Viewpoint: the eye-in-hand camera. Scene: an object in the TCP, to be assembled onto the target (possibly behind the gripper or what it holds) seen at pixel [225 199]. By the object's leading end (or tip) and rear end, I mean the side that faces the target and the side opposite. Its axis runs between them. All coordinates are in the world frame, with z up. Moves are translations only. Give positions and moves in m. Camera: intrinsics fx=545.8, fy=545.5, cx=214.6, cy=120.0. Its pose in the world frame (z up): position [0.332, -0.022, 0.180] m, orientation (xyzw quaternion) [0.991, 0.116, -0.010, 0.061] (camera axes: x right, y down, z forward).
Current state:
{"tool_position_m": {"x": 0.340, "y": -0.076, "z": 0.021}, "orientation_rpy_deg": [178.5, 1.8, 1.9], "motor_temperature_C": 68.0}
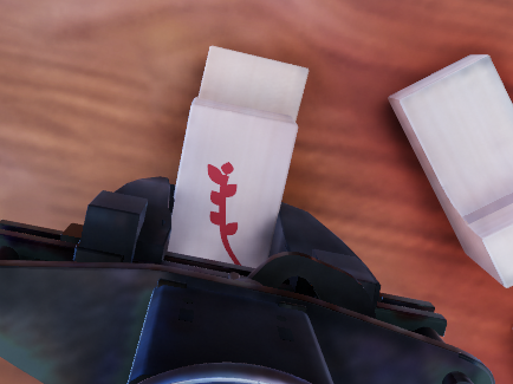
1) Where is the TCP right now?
{"x": 0.340, "y": -0.076, "z": 0.021}
